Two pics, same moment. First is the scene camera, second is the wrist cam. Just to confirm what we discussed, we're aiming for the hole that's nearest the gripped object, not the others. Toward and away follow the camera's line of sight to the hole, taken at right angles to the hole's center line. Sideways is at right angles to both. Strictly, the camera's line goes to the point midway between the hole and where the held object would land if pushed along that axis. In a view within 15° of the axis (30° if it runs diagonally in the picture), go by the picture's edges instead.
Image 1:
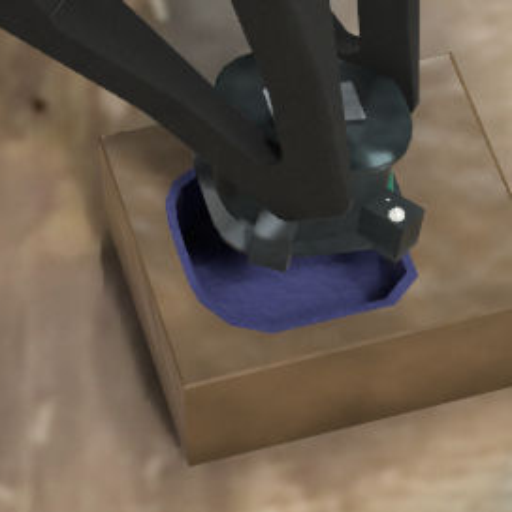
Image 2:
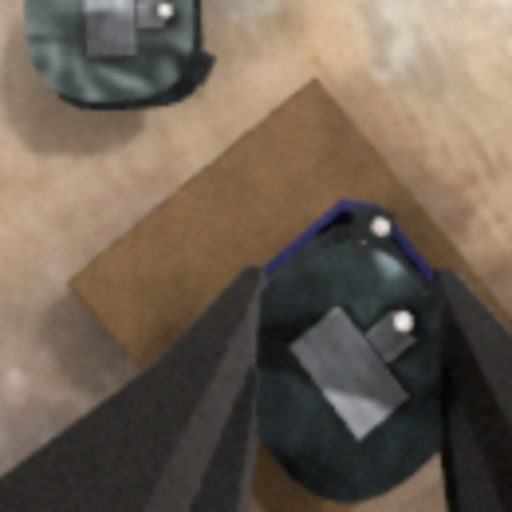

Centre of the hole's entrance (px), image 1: [286, 235]
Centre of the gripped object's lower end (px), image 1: [300, 195]
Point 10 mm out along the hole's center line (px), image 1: [285, 201]
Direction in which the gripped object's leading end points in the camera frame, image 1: [-0.08, 0.67, 0.74]
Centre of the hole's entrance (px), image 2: [345, 330]
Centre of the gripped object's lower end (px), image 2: [356, 334]
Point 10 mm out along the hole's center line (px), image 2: [354, 346]
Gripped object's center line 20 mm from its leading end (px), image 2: [357, 361]
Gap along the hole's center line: 13.0 mm
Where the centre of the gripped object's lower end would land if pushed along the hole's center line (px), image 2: [344, 315]
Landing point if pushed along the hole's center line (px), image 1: [301, 239]
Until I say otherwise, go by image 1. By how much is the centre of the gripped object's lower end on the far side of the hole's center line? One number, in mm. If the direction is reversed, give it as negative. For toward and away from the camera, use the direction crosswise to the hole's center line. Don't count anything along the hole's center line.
-1.1
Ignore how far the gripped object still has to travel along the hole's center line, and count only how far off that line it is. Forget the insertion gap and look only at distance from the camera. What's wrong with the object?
Too close to the camera.
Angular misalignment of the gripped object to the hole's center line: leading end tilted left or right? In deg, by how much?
Left, 9°
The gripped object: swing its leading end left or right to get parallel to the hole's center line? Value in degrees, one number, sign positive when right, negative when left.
9
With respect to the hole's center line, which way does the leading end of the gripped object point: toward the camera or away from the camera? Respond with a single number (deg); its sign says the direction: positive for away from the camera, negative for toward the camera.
-7
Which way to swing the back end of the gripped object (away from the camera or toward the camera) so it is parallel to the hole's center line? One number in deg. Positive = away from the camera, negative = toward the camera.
-7
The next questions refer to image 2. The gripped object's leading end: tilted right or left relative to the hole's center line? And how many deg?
Right, 6°
